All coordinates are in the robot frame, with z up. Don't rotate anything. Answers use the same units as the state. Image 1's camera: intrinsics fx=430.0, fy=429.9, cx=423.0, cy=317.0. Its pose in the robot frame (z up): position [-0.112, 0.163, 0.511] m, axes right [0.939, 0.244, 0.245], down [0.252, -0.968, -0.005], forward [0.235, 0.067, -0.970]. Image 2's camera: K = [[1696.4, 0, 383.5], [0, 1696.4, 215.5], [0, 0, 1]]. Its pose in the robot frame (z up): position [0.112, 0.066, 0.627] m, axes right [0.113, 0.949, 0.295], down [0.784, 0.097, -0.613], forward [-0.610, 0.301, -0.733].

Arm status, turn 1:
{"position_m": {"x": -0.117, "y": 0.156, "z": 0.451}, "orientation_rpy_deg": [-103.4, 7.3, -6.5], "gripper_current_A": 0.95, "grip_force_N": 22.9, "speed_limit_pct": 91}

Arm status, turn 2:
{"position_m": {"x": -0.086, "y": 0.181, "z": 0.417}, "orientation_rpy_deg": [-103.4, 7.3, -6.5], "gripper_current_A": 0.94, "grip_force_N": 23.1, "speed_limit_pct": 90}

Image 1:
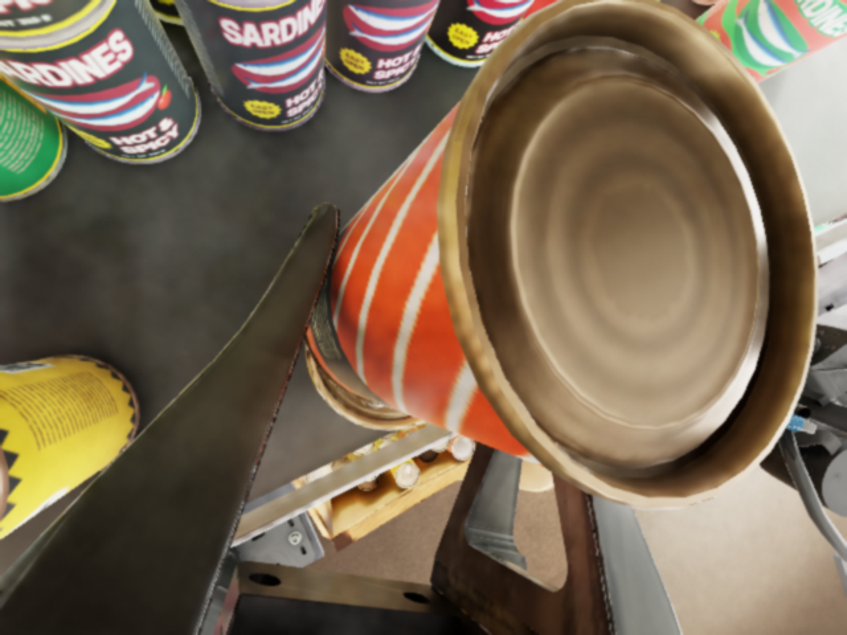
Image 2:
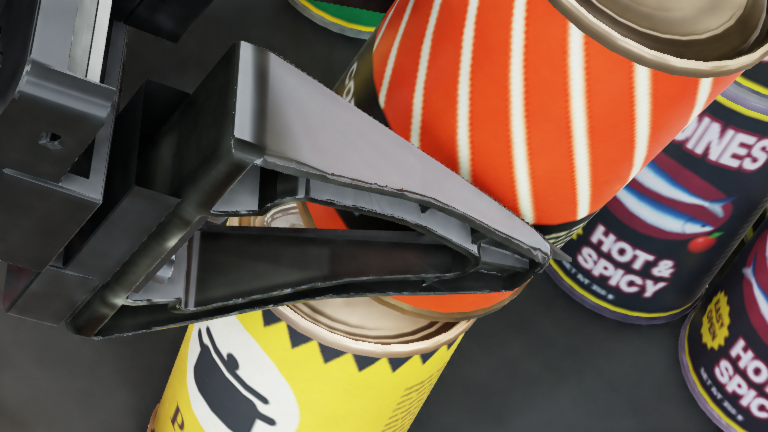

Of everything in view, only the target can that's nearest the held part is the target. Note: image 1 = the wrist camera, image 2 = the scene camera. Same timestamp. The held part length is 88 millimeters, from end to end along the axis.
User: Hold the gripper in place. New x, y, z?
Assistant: {"x": -0.086, "y": 0.181, "z": 0.417}
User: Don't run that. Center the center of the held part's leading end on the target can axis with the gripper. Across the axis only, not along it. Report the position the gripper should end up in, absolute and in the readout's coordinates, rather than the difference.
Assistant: {"x": -0.082, "y": 0.172, "z": 0.417}
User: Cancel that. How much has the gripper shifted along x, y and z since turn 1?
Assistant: {"x": 0.031, "y": 0.025, "z": -0.034}
